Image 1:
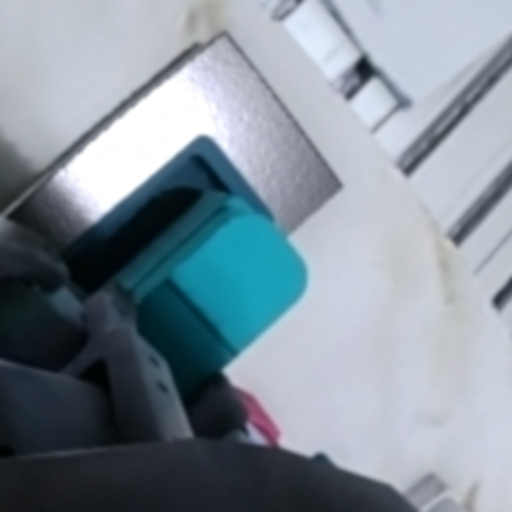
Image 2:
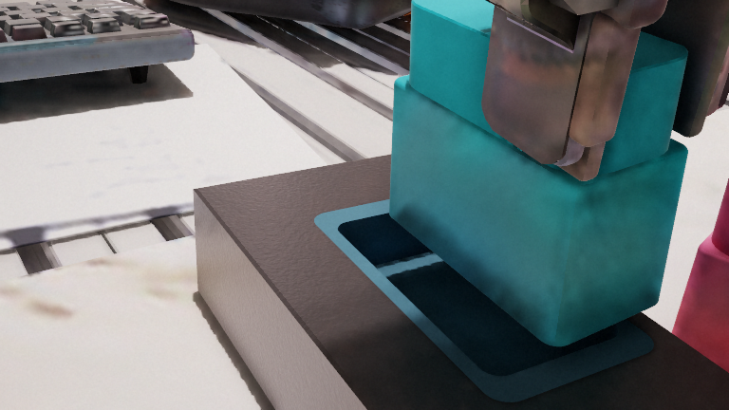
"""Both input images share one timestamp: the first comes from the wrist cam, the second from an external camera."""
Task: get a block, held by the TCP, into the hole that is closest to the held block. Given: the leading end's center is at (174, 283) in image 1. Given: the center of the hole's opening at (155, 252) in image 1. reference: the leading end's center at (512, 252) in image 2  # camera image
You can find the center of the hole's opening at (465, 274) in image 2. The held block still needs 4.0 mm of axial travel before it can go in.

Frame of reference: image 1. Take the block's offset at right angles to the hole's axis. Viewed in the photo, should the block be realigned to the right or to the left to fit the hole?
Left

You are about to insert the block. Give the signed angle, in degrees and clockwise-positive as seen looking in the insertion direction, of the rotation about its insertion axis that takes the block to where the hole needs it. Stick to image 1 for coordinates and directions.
+2°

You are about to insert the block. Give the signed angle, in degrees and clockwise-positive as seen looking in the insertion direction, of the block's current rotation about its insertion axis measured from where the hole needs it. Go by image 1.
-2°

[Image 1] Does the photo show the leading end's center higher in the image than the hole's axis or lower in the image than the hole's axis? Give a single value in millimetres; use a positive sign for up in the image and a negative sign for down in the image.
-10.2

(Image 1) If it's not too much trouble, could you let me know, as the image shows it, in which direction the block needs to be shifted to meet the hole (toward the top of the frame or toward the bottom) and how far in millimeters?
Toward the top of the frame, 10.2 mm

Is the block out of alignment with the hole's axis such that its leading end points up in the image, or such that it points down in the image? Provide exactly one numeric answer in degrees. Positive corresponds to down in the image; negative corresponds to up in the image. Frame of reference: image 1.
3

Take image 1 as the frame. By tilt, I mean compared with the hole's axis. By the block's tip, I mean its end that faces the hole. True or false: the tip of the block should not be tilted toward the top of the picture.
False

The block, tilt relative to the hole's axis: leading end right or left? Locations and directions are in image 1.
right
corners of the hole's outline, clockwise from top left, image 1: (46, 279), (196, 149), (260, 228), (115, 353)
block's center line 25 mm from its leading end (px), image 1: (185, 296)
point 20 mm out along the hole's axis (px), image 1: (165, 263)
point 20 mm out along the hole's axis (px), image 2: (475, 198)
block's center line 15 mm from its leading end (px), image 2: (518, 198)
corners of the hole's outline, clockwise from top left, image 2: (331, 225), (447, 200), (627, 333), (492, 380)
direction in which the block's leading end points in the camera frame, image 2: [0.00, 0.86, 0.50]
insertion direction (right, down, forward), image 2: [-0.06, 0.89, 0.46]
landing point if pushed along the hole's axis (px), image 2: (509, 267)
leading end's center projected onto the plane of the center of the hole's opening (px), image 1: (172, 281)

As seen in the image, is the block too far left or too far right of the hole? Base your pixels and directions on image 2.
Too far right
